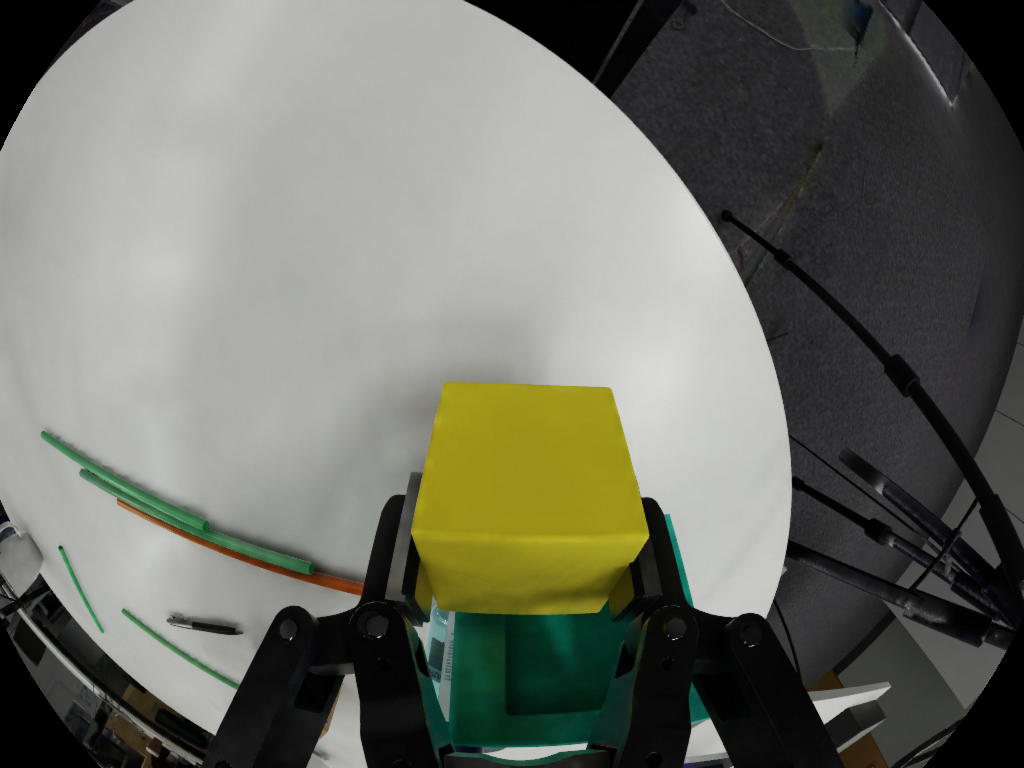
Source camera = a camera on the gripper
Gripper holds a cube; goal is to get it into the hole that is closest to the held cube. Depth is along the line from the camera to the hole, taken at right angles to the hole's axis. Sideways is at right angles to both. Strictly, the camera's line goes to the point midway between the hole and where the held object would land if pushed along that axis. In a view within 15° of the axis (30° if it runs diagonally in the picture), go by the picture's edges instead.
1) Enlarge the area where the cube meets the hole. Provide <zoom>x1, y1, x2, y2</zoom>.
<zoom>300, 330, 730, 760</zoom>
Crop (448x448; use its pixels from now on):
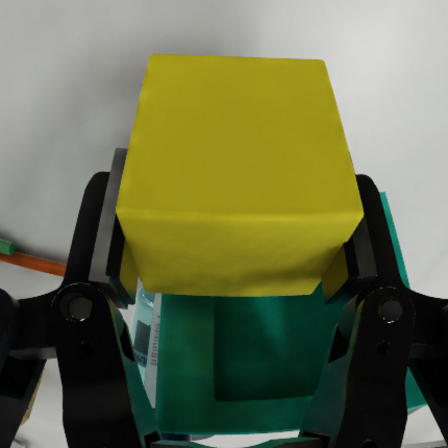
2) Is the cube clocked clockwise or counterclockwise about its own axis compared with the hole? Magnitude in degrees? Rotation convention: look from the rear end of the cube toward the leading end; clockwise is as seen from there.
Clockwise, 1°
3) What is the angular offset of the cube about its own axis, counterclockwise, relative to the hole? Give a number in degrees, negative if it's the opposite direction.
-1
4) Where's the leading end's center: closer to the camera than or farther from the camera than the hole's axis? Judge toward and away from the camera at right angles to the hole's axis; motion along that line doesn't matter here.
Farther
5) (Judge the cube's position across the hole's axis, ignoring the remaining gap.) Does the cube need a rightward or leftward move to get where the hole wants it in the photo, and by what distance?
Rightward, 30.1 mm
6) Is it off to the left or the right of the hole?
left
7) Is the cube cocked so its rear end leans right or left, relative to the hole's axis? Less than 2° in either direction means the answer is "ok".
ok
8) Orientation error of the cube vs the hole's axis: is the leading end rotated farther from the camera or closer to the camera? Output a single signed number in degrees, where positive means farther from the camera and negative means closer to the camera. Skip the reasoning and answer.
-1
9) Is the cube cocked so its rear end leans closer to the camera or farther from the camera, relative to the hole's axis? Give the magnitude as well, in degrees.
Farther, 1°
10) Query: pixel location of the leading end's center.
(229, 224)
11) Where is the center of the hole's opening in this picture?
(294, 320)
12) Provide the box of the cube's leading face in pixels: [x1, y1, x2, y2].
[143, 160, 312, 295]
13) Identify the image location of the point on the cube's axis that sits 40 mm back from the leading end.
(237, 148)
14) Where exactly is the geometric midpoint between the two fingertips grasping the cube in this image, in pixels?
(234, 161)
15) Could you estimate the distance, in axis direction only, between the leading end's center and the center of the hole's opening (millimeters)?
10.5 mm
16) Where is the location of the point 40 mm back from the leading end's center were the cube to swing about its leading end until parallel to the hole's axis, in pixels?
(237, 150)
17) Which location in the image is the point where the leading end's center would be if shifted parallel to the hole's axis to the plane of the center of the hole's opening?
(227, 238)
